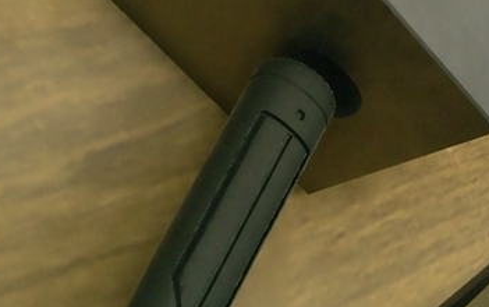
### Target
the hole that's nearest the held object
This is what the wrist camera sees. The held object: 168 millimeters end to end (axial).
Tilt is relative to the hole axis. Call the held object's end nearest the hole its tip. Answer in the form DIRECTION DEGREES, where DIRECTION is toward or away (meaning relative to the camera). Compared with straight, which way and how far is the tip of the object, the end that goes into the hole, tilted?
toward 7

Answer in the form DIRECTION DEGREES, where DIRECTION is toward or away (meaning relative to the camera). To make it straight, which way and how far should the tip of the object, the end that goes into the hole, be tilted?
away 7

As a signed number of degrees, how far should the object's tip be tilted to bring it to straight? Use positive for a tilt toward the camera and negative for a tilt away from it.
-7°

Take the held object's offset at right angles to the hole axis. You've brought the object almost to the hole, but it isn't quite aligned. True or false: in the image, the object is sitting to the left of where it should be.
True

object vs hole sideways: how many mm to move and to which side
4.1 mm, right
